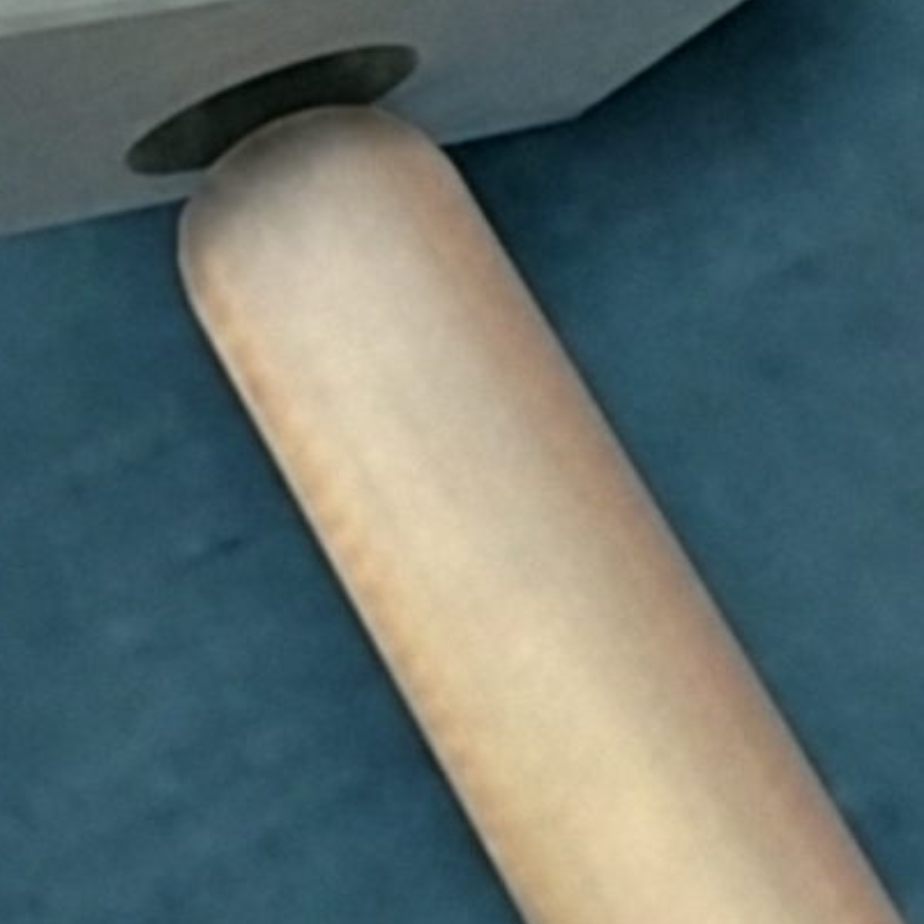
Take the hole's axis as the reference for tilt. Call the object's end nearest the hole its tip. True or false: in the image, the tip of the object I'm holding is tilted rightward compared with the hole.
False
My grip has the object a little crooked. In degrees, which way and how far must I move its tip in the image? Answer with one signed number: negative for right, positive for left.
-7°
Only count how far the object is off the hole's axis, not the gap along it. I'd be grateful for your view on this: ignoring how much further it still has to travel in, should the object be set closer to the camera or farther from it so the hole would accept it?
closer
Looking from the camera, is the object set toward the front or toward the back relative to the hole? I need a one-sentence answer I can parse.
It is set toward the back.
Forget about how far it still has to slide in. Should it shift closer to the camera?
Yes
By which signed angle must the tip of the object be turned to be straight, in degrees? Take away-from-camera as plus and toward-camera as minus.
-13°
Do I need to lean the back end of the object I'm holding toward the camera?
No.
